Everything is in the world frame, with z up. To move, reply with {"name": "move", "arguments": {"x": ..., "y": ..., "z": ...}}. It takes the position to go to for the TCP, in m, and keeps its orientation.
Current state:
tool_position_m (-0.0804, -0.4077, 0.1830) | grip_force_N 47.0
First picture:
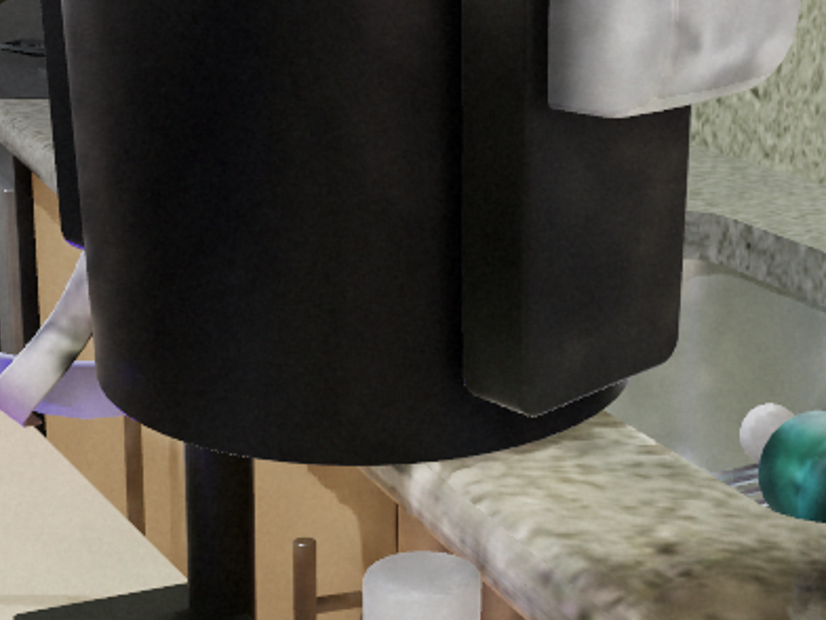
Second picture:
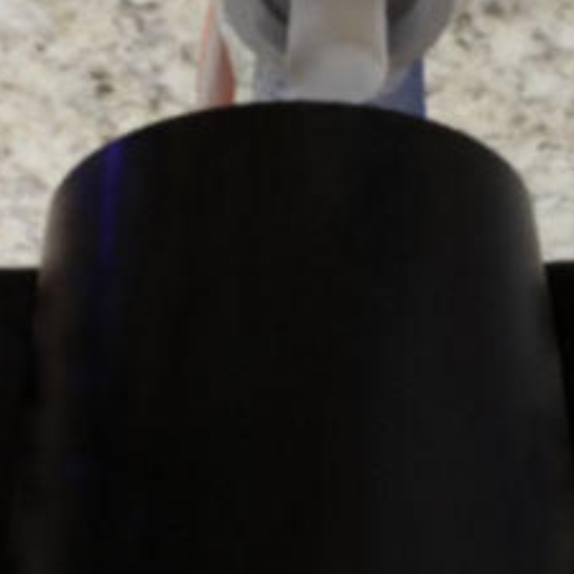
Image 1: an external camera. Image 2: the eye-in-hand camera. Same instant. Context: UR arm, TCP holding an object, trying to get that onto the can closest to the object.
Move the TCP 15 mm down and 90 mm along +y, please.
{"name": "move", "arguments": {"x": -0.0804, "y": -0.3177, "z": 0.1680}}
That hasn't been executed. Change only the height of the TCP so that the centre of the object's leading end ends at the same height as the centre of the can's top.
{"name": "move", "arguments": {"x": -0.0804, "y": -0.4077, "z": 0.1608}}
